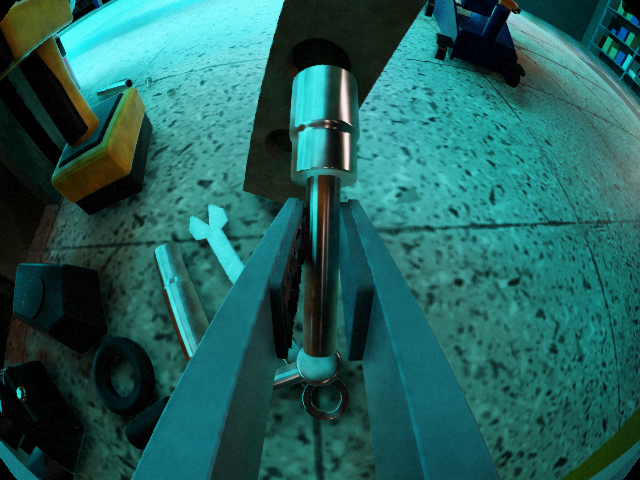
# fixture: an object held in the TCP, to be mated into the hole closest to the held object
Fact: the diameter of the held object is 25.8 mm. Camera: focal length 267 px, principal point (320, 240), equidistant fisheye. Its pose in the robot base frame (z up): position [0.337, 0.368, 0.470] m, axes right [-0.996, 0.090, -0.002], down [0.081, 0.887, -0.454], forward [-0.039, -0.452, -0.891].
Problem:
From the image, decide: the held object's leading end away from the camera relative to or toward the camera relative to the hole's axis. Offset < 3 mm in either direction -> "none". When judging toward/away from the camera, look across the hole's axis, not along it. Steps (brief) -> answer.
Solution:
Leading end at (324, 84), hole at (318, 67)
Gap along the axis ≈ 9.8 mm
Pushed straight in, it lands at (328, 74)
Its miss has a component of 3.0 px away from the camera
Scale that way ≈ 1.94 px/mm
Offset = 3.0 / 1.94 = 1.5 mm
So: none

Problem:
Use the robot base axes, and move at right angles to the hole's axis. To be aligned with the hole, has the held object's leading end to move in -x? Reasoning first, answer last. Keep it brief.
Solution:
Move right ≈ -5.3 mm, along [-0.91, 0.25, -0.32]
Move away from the camera ≈ -1.5 mm, along [0.31, -0.09, -0.95]
x: -5.3 × -0.91 + -1.5 × 0.31 = 4.4 mm
So: no

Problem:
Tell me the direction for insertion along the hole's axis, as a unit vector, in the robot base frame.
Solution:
[-0.27, -0.96, 0.00]

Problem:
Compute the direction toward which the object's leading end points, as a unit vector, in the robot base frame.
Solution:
[-0.10, -0.92, 0.37]

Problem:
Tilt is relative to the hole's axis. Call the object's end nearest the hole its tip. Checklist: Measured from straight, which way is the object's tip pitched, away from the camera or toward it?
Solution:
The tip is pitched 18° toward the camera.

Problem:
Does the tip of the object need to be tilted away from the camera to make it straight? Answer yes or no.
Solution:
yes

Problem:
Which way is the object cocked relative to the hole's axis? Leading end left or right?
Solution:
left

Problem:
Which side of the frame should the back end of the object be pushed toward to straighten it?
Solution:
Left

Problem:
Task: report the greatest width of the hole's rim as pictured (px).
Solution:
66 px

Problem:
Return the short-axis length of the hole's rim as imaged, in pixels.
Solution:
55 px

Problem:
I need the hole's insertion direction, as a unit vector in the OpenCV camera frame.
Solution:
[0.18, -0.88, 0.45]

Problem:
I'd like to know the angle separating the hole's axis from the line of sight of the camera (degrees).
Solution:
28°

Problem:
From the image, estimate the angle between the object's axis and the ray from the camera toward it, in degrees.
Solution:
51°

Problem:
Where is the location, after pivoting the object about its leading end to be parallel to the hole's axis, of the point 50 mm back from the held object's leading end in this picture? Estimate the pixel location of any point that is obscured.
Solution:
(294, 172)
